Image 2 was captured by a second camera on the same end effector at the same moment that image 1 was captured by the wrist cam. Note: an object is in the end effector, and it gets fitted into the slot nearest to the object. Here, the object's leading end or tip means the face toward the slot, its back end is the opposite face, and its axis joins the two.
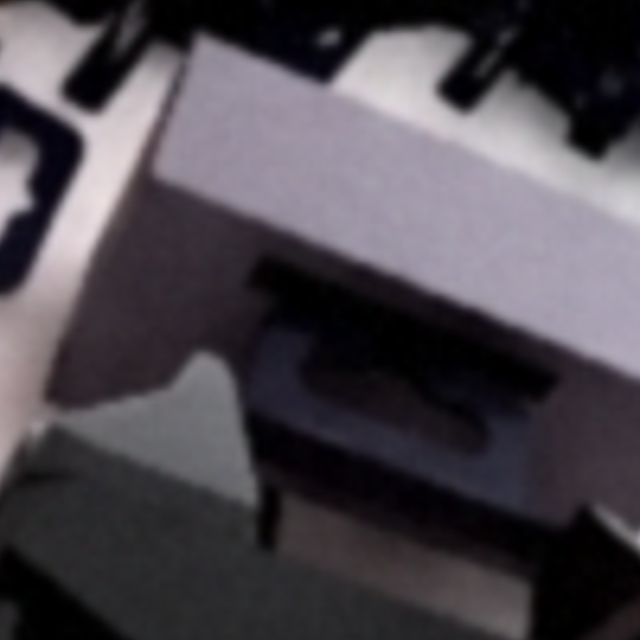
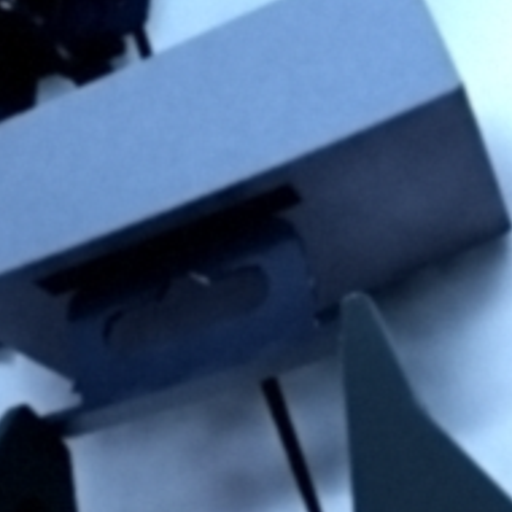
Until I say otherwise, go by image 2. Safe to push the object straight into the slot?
Yes. It's lined up and straight, so slide it straight in.
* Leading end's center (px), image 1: (402, 347)
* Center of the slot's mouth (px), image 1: (405, 331)
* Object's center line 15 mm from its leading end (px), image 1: (388, 430)
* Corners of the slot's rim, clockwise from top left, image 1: (262, 253), (563, 377), (539, 403), (244, 284)
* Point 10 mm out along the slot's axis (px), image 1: (396, 386)
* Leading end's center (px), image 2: (175, 253)
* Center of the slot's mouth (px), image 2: (164, 244)
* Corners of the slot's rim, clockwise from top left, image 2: (31, 281), (289, 182), (303, 201), (53, 296)
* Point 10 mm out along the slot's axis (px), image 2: (175, 298)
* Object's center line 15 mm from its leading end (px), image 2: (190, 335)
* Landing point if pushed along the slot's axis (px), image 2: (174, 248)
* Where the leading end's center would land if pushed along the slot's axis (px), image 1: (403, 341)
